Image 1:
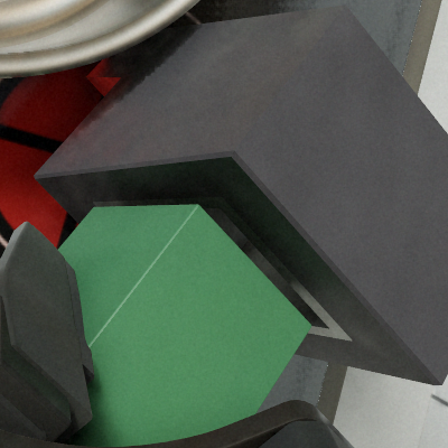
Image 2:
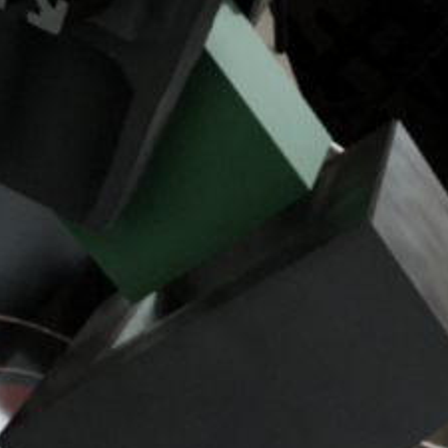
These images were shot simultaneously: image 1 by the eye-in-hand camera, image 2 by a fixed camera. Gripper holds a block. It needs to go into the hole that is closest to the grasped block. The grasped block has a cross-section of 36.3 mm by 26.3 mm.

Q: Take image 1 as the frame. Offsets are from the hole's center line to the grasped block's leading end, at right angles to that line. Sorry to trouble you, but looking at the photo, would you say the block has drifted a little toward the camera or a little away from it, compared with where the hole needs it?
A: toward

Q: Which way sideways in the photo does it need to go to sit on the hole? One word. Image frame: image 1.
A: right

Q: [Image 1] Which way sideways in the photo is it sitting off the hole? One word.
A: left
